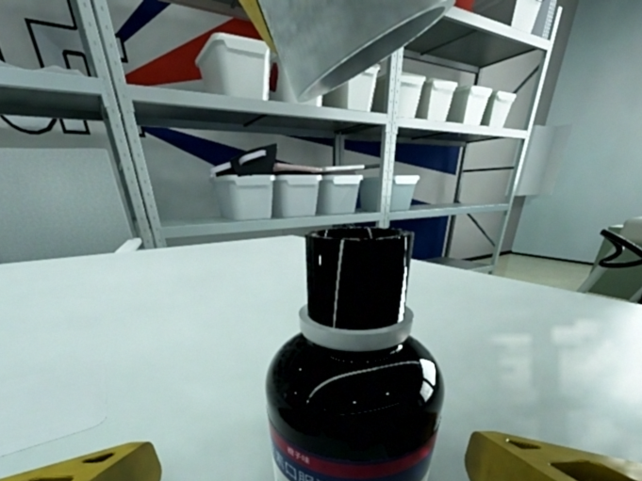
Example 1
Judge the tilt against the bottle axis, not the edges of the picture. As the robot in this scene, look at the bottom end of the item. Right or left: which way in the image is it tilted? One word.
right
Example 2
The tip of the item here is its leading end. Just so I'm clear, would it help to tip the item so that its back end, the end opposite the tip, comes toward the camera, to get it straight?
No
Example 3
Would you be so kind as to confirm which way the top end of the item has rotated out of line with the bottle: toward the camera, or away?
Toward
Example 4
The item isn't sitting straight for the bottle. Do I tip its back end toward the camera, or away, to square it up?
Away
